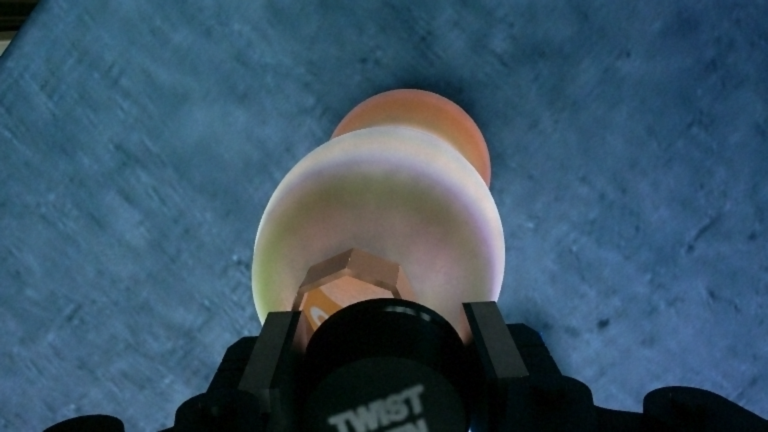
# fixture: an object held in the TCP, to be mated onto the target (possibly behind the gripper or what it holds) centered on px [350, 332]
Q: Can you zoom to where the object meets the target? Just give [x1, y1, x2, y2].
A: [180, 112, 500, 432]
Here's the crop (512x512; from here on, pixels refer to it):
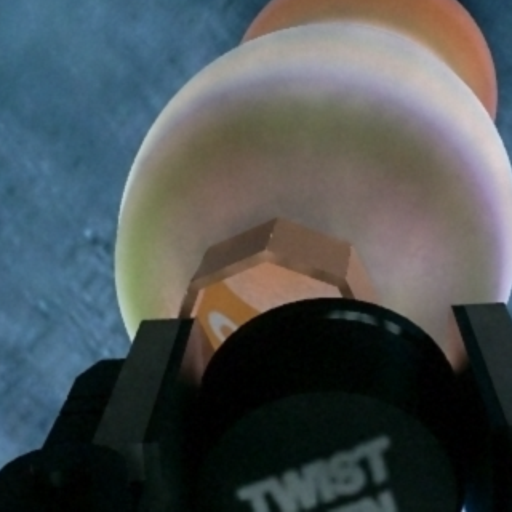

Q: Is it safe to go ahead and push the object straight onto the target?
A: Not yet. Swing the object's back end 6.7 degrees left and 7.5 degrees toward the camera, pivoting on its leading end. Move the object 0.008 m left and 0.004 m toward the camera. Then guide it straight on.

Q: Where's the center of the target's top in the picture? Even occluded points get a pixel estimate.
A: (272, 353)

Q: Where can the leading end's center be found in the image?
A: (328, 412)

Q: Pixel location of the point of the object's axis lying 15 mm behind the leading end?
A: (330, 490)

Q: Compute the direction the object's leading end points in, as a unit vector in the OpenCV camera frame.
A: [-0.01, -0.40, 0.92]

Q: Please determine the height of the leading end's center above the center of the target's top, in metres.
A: 0.004 m

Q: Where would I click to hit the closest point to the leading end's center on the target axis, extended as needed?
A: (269, 365)

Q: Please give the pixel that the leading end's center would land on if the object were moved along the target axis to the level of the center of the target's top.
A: (330, 399)
